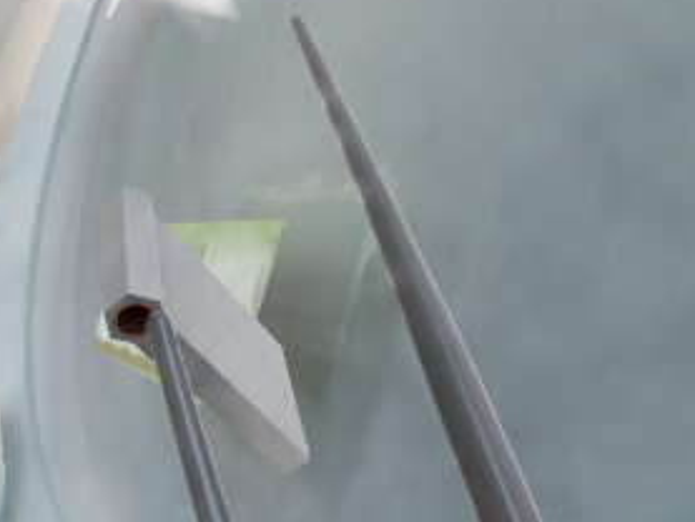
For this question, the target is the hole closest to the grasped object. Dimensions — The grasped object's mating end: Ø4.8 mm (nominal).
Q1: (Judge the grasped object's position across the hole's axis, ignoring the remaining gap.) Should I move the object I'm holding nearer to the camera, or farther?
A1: I should move it farther.
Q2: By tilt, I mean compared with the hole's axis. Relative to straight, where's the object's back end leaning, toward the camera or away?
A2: It's leaning away from the camera.
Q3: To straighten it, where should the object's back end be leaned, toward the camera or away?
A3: It should be leaned toward the camera.
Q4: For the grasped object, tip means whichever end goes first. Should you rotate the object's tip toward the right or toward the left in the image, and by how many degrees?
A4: Toward the right, 7°
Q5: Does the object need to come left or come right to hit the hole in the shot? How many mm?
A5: Left, 3.8 mm
